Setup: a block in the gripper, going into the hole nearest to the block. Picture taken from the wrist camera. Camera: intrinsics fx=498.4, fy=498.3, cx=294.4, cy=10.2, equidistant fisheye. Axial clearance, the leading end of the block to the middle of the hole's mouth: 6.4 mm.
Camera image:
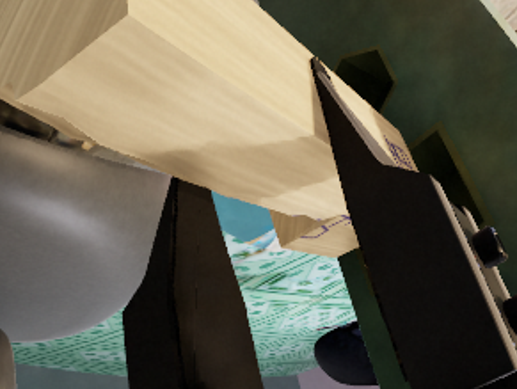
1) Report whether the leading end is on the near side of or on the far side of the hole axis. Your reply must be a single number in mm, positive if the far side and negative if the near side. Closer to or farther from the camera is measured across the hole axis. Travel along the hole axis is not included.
+9.3
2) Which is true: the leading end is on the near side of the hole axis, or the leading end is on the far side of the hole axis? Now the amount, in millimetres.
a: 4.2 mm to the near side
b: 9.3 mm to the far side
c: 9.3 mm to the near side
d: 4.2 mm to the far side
b
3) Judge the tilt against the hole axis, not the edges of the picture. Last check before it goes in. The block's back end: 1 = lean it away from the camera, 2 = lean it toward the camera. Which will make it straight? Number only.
1
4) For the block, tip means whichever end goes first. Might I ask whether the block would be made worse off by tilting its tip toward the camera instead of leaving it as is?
No
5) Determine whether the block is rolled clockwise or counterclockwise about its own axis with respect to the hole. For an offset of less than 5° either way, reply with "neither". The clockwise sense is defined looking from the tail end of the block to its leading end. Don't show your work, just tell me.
neither
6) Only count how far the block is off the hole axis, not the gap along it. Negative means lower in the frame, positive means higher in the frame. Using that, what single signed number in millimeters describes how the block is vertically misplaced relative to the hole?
+1.5 mm
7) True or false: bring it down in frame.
True
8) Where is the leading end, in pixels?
x=367, y=195
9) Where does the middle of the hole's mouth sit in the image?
x=407, y=210
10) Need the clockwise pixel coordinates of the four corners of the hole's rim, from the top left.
x=343, y=198, x=437, y=129, x=484, y=221, x=375, y=287
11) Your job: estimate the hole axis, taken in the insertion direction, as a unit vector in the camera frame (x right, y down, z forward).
[0.71, 0.42, 0.57]
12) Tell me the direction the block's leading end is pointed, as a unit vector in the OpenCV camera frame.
[0.50, 0.49, 0.72]
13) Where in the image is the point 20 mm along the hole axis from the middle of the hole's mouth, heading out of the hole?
x=360, y=199
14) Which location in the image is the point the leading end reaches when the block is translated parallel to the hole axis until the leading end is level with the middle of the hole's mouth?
x=381, y=198
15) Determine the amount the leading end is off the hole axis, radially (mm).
9.4
